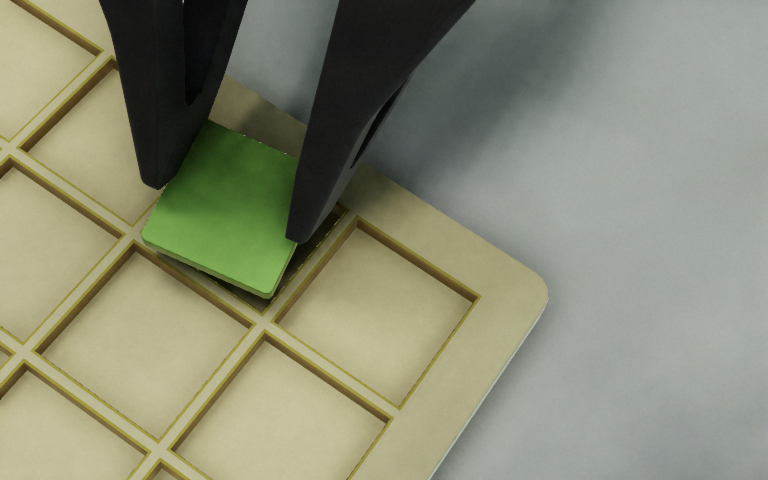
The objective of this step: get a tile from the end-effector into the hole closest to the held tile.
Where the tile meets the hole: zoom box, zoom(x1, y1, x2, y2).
zoom(30, 60, 390, 420)
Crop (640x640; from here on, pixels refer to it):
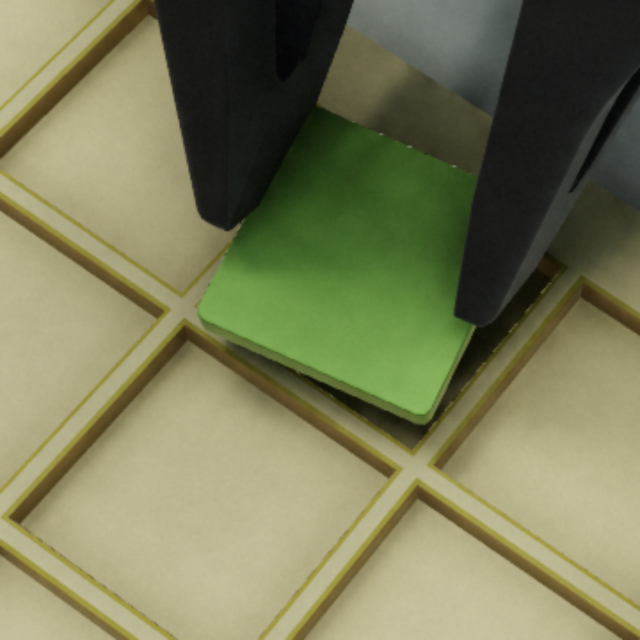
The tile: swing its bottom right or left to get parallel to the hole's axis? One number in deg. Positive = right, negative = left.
-1
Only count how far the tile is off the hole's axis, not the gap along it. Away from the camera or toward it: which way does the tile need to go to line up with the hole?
away
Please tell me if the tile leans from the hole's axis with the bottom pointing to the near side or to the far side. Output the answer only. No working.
Far side
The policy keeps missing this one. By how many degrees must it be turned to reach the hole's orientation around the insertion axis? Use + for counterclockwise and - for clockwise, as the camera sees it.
-12°
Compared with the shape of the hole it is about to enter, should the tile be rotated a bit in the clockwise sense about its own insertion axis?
Yes
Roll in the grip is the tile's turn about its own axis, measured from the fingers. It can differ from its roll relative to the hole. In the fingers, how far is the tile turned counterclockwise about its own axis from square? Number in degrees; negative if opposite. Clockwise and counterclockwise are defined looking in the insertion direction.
1
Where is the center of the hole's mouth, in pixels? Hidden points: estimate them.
(384, 286)
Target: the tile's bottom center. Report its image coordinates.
(366, 268)
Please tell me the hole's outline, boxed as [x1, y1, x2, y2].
[201, 135, 561, 449]
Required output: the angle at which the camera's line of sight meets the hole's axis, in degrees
28
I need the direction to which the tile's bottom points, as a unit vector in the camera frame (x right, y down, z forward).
[-0.09, 0.29, 0.95]
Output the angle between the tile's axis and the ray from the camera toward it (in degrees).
19
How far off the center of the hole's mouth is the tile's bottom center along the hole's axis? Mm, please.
6.1 mm
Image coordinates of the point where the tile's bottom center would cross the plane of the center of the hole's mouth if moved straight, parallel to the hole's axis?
(367, 297)
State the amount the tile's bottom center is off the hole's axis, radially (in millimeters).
2.1
